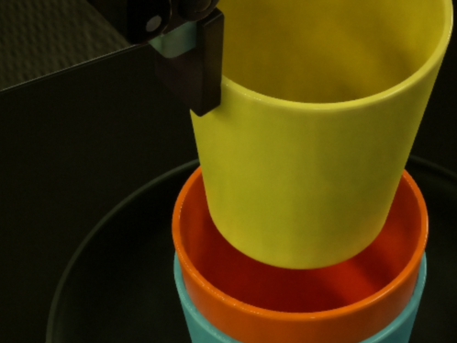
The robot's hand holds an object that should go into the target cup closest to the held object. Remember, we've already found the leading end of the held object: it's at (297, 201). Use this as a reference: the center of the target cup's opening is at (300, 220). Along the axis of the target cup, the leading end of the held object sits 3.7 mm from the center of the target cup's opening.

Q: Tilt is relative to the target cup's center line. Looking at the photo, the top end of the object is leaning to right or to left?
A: right
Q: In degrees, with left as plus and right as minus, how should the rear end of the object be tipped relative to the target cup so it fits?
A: +3°
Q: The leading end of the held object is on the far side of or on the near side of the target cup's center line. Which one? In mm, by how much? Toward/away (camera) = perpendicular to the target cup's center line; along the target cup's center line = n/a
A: Far side, 4.3 mm
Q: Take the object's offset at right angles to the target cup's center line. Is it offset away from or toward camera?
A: Away
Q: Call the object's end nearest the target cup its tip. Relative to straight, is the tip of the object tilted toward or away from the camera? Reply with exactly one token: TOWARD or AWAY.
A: AWAY
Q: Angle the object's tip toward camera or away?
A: toward
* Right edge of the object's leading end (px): (387, 205)
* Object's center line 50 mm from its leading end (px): (306, 88)
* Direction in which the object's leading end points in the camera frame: [-0.04, 0.64, 0.76]
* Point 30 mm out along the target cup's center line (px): (300, 151)
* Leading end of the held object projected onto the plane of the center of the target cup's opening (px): (297, 210)
